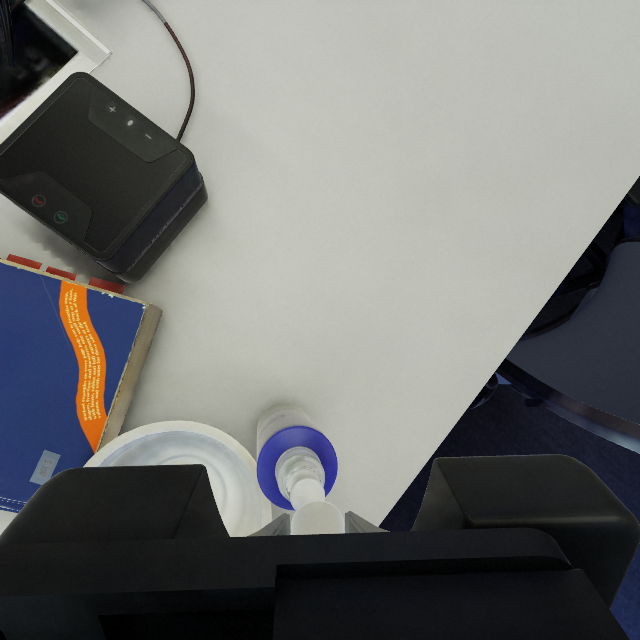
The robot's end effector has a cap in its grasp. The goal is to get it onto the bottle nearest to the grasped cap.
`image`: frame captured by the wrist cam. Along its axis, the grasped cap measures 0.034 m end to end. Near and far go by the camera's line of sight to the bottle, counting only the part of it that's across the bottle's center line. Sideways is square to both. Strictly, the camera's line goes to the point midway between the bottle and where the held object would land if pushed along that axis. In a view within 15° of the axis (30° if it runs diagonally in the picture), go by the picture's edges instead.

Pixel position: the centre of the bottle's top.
[307, 496]

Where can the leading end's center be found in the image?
[317, 526]

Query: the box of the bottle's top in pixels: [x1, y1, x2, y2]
[290, 478, 325, 515]

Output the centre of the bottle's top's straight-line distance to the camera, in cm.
20.5 cm

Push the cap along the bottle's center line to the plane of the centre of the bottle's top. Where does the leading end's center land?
[308, 501]

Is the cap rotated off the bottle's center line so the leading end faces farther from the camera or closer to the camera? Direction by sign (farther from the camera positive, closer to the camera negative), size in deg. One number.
-4

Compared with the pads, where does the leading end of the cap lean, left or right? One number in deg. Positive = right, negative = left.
0

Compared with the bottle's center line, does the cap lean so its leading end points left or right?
right

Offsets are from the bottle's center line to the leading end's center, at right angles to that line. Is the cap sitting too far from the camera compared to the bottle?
Yes
